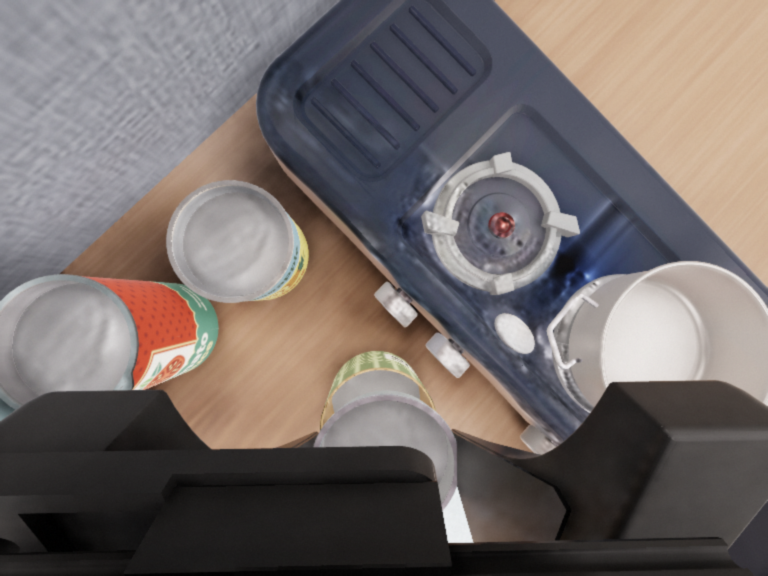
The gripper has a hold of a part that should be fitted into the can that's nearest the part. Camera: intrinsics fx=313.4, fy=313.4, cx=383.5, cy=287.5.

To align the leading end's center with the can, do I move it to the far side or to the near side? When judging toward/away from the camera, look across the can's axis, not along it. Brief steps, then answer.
Leading end at [385, 451], can at [379, 427]
Gap along the axis ≈ 23.9 mm
Pushed straight in, it lands at [381, 429]
Its miss has a component of 3.1 px to the far side
Scale that way ≈ 1.89 px/mm
Offset = 3.1 / 1.89 = 1.6 mm
So: Near side

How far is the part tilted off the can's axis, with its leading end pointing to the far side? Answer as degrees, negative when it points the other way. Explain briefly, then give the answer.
Leading end at [385, 451]
10 mm back along its center line: [385, 466]
If it were straight, that would be at [387, 463]
The difference has a component of 2.4 px to the far side
At about 2.37 px/mm, that's 2.4 / 2.37 = 1.0 mm
Its rear end leans asin(1.0 / 10) = 6° that way, so its leading end points to the near side
So: -6

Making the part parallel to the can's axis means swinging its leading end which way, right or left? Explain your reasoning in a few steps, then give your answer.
Leading end at [385, 451]
10 mm back along its center line: [385, 466]
If it were straight, that would be at [387, 463]
The difference has a component of 1.7 px left
At about 2.36 px/mm, that's 1.7 / 2.36 = 0.7 mm
Its rear end leans asin(0.7 / 10) = 4° that way, so its leading end points right
So: Left

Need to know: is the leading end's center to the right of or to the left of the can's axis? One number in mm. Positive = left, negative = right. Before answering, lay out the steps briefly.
Leading end at [385, 451], can at [379, 427]
Gap along the axis ≈ 23.9 mm
Pushed straight in, it lands at [381, 429]
Its miss has a component of 1.9 px right
Scale that way ≈ 1.88 px/mm
Offset = 1.9 / 1.88 = 1.0 mm
So: -1.0

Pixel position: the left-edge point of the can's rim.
[322, 437]

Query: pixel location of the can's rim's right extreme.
[434, 416]

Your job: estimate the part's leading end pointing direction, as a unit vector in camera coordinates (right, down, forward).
[-0.02, -0.08, 1.00]

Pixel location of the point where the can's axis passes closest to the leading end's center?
[382, 448]
